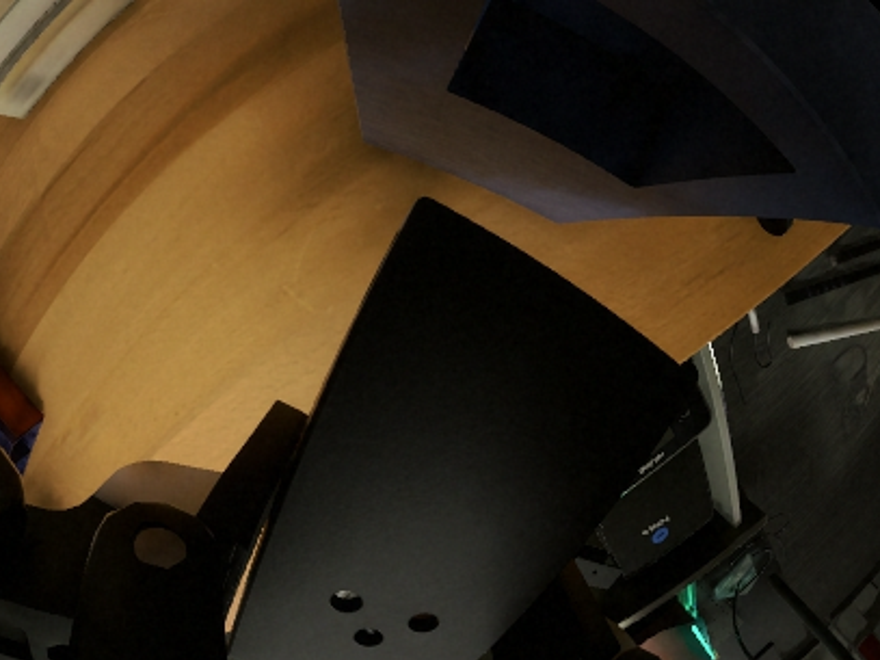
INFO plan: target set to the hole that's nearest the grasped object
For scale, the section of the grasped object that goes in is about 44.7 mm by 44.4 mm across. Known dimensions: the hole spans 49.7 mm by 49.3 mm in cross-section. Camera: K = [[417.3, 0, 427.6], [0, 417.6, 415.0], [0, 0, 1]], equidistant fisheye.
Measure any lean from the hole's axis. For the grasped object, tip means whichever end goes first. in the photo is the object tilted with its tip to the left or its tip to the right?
right
